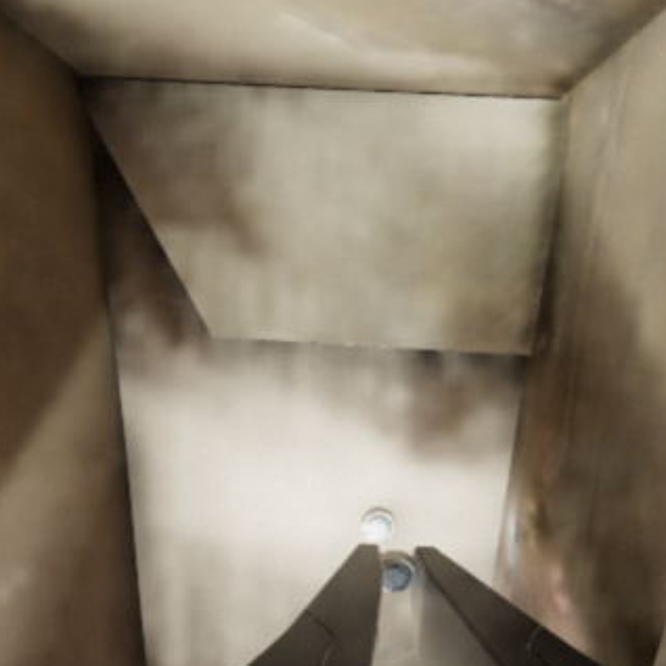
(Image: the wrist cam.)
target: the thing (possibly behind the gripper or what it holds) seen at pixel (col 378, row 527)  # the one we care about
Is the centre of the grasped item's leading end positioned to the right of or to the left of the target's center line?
right
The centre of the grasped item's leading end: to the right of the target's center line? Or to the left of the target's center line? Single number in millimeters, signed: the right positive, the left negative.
1.6
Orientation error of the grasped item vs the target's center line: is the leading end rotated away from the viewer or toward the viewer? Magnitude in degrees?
Hard to tell from this view: probably between 23° toward and 9° away. I'd look again from closer, or from another side.
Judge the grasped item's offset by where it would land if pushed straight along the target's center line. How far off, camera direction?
5.0 mm too close to the camera.
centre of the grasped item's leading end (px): (393, 566)
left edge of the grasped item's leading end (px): (372, 569)
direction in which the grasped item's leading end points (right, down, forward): [0.04, -0.42, 0.91]
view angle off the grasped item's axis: 36°
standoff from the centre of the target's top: 28.4 mm
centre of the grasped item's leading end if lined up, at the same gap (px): (390, 588)
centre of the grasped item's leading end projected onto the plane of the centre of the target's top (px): (381, 509)
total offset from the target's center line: 5.3 mm
